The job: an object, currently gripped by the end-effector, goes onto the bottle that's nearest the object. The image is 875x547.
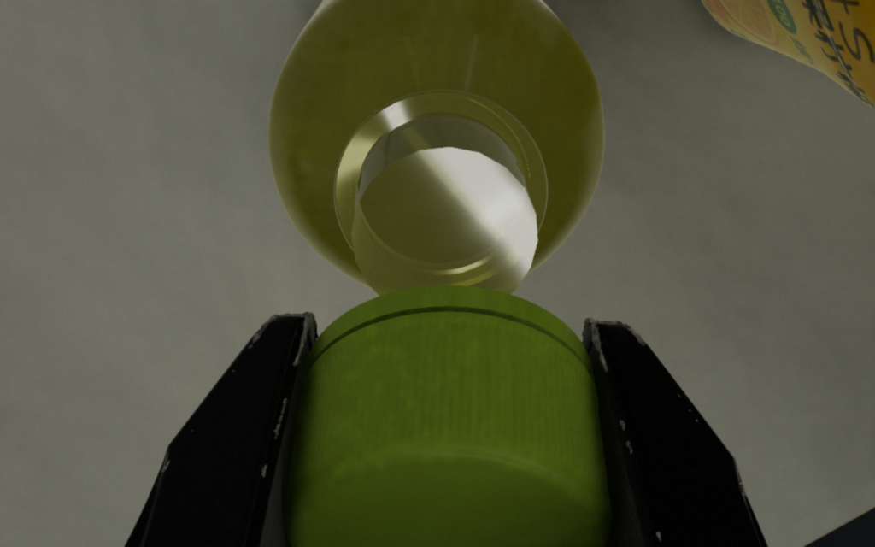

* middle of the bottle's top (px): (445, 237)
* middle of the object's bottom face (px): (448, 385)
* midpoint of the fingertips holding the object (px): (450, 312)
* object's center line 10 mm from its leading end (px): (447, 467)
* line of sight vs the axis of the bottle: 22 degrees
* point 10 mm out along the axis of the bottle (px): (447, 268)
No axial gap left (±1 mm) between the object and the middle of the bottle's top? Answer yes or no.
no
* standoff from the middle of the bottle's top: 29 mm
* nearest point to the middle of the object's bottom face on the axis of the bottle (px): (453, 345)
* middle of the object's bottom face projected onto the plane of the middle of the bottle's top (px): (441, 270)
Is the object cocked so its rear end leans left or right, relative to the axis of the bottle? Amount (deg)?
3 degrees left
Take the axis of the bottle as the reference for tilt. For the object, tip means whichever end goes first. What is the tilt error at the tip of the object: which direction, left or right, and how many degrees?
Right, 3°
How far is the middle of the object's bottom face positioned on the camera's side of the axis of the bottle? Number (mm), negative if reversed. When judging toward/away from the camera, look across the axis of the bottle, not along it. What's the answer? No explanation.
-5
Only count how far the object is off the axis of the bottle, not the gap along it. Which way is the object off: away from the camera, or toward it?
away
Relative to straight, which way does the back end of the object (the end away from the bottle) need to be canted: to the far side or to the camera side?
Camera side
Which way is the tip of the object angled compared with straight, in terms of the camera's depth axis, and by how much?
Toward the camera, 19°
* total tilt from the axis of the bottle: 19 degrees
